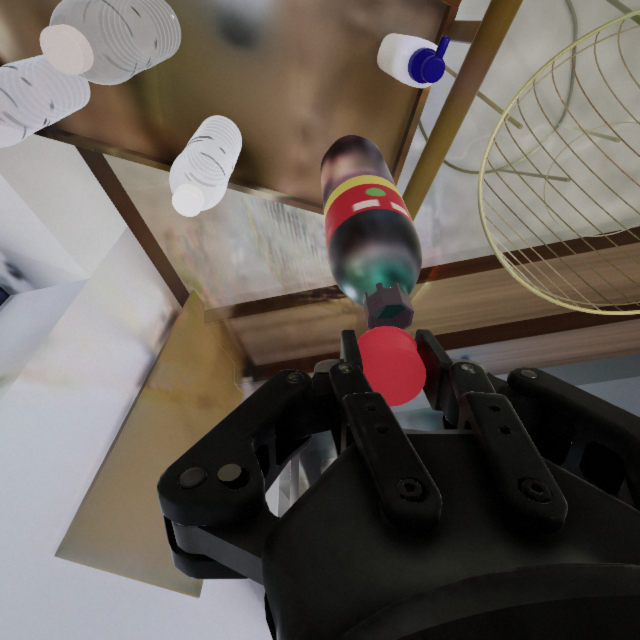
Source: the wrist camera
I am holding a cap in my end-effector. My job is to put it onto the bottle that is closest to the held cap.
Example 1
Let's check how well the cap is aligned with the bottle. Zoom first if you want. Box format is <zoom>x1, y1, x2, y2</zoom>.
<zoom>300, 250, 450, 400</zoom>
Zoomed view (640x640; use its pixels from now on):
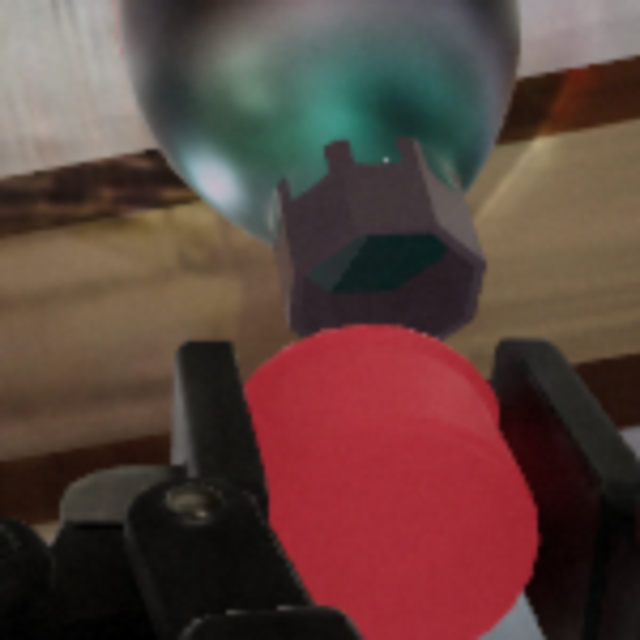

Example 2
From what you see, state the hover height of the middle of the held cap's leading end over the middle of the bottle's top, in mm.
25.6

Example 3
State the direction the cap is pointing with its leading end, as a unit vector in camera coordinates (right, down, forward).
[0.01, -0.39, 0.92]

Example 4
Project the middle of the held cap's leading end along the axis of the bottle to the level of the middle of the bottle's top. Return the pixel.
(324, 299)

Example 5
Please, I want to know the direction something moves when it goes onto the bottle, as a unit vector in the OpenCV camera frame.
[-0.04, -0.69, 0.72]

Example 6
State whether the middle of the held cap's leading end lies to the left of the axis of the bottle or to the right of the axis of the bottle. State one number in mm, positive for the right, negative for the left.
-7.4

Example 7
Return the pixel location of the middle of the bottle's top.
(384, 297)

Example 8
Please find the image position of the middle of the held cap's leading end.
(360, 453)

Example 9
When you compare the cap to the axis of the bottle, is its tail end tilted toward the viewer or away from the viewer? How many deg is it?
20.9° toward

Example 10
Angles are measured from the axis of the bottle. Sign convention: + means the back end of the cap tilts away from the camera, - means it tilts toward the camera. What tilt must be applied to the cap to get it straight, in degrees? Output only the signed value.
+20.9

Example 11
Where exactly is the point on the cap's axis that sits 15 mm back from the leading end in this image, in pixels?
(383, 523)

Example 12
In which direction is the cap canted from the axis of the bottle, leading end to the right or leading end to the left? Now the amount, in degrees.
3.5° left

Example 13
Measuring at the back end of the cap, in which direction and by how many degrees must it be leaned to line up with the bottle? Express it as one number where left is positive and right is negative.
+3.5°

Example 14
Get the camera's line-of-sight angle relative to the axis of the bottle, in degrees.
45.7
